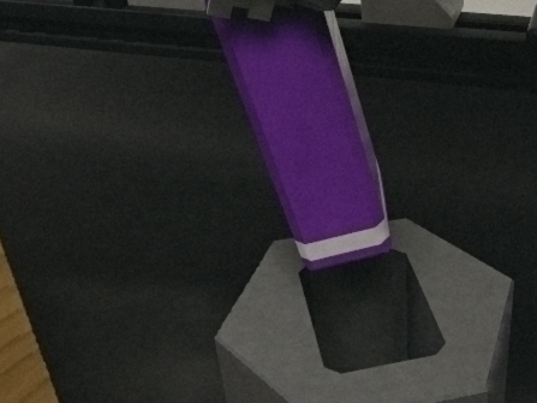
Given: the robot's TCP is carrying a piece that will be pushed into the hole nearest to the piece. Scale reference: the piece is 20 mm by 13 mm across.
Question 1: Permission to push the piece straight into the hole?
No. Tilt the piece's upper end 12° to the right, pivoting on its lower end. Twist it 9° anticlockwise, as seen from its upper end. Move the piece 2.4 mm to the right and 8.8 mm nearer to the camera. Then guide it straight in.
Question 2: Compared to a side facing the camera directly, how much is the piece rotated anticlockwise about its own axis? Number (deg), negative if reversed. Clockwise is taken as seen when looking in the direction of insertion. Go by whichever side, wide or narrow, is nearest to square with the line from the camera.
-8
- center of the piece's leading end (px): (347, 227)
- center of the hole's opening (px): (368, 305)
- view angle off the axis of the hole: 48°
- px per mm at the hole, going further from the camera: 4.5
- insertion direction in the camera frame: [0.05, 0.81, 0.59]
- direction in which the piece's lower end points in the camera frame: [0.25, 0.79, 0.56]
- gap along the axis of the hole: 8.2 mm
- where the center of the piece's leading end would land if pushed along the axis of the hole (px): (350, 269)
